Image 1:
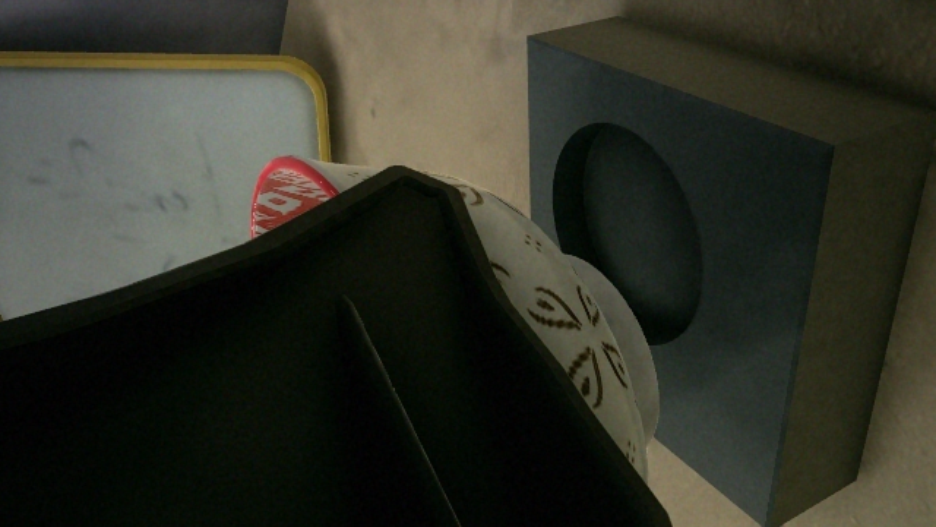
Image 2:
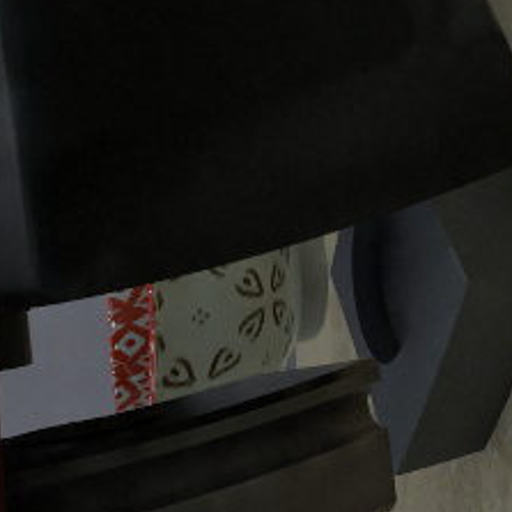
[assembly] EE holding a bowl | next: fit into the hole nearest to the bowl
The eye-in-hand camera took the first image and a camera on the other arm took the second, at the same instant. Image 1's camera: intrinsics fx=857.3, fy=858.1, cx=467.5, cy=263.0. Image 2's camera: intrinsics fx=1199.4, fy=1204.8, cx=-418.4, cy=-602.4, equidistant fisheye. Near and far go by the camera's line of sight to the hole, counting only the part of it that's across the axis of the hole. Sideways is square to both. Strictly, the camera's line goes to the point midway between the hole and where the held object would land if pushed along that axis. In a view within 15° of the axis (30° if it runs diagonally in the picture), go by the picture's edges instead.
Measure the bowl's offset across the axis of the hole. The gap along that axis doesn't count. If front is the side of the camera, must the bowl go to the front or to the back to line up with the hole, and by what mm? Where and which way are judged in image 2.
To the back, 27 mm.
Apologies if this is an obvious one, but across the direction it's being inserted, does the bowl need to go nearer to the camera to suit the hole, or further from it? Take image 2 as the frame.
further
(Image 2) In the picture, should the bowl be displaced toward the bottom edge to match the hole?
Yes
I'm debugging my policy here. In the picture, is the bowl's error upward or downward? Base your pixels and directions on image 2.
Upward
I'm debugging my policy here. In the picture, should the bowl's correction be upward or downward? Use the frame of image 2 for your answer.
Downward
